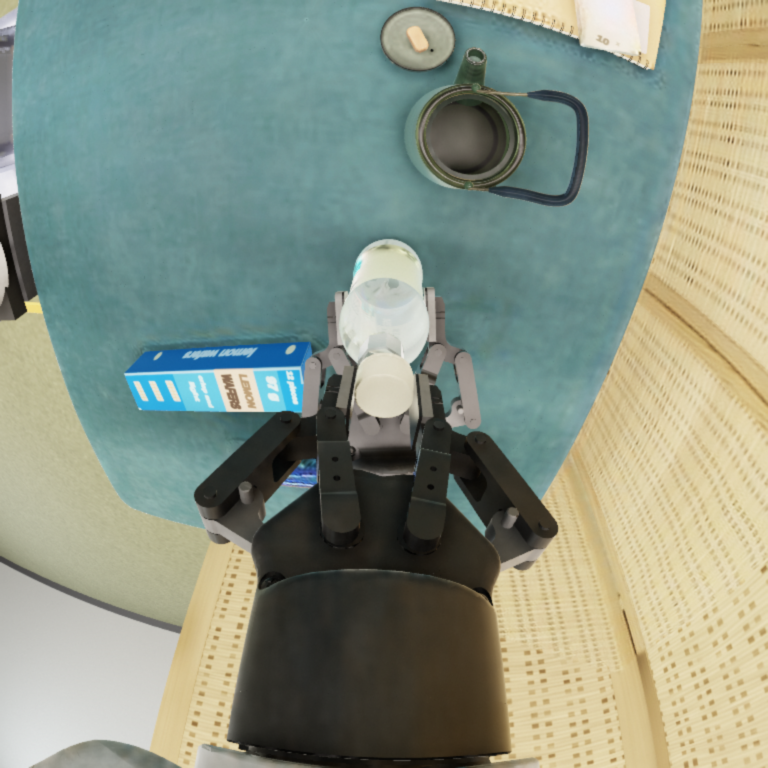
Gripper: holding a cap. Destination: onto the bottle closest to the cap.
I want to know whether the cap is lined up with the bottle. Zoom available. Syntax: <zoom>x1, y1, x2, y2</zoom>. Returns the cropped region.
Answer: <zoom>330, 320, 430, 420</zoom>
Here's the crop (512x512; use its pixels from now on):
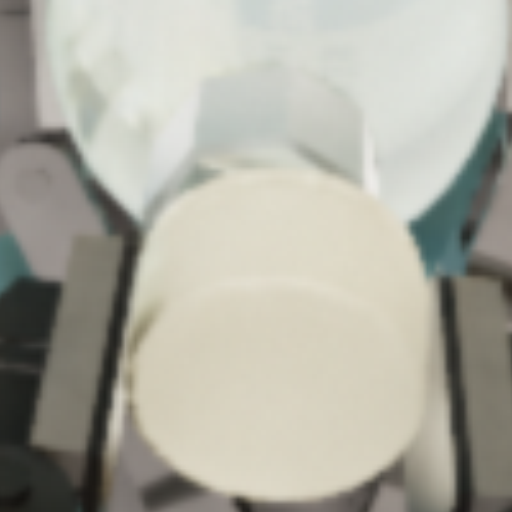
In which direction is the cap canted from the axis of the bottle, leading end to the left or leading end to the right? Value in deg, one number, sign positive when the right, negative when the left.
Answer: 0
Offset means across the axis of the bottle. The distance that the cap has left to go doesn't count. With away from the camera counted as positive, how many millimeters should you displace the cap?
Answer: -3 mm
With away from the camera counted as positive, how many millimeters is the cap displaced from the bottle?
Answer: 3 mm
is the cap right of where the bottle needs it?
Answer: yes
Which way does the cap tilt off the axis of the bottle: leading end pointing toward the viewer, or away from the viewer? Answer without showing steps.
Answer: toward
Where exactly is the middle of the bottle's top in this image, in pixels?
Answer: [260, 237]
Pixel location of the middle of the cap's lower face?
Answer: [281, 279]
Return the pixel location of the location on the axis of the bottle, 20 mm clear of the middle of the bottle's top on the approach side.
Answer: [252, 347]
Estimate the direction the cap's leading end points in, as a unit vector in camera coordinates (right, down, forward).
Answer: [0.04, -0.65, 0.76]
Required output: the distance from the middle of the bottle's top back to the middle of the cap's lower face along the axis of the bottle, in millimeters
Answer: 3
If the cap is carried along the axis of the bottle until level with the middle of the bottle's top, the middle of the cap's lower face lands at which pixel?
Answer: [282, 266]
